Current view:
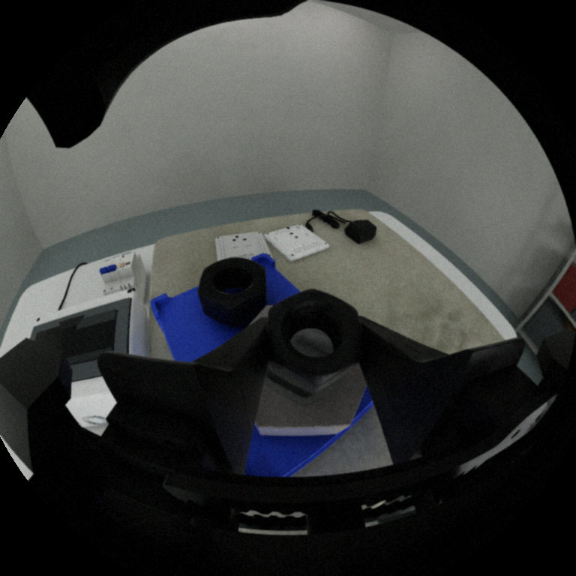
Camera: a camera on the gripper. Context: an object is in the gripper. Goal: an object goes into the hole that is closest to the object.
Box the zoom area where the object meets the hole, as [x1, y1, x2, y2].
[240, 300, 400, 460]
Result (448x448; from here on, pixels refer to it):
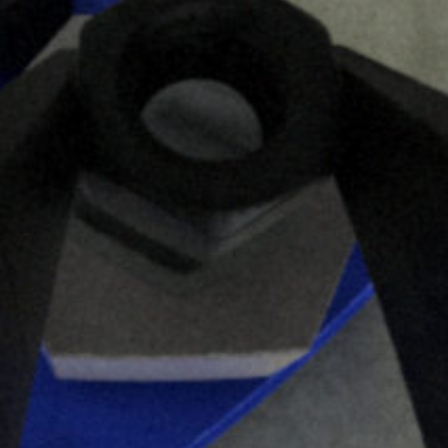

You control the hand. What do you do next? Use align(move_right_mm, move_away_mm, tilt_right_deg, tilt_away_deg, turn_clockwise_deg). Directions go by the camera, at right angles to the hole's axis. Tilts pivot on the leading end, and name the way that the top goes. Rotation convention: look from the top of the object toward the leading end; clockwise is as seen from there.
align(-2.7, 4.4, 1, 11, 0)

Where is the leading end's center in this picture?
(197, 142)

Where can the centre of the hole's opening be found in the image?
(176, 165)

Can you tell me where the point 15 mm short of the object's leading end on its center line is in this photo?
(205, 113)

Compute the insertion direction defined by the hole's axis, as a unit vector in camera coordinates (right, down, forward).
[-0.07, 0.71, 0.70]

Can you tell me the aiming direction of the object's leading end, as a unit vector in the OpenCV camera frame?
[0.00, 0.58, 0.81]

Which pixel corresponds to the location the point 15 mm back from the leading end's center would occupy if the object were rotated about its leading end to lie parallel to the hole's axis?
(210, 99)

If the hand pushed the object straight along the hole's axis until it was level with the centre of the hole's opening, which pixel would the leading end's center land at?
(183, 185)
